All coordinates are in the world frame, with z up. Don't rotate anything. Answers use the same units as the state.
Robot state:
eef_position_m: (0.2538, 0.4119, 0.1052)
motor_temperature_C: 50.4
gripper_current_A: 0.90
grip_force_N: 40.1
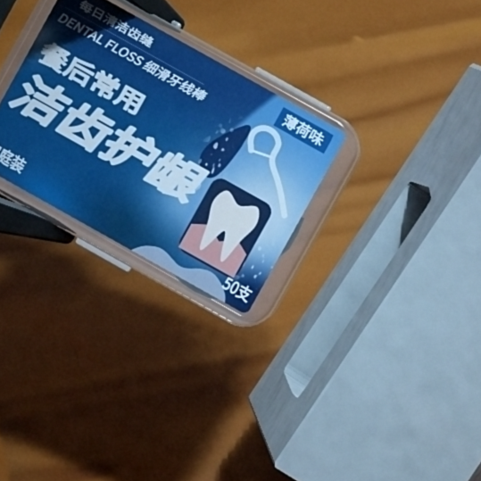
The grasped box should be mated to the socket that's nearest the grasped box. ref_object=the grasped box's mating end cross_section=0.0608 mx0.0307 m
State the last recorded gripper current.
0.90 A
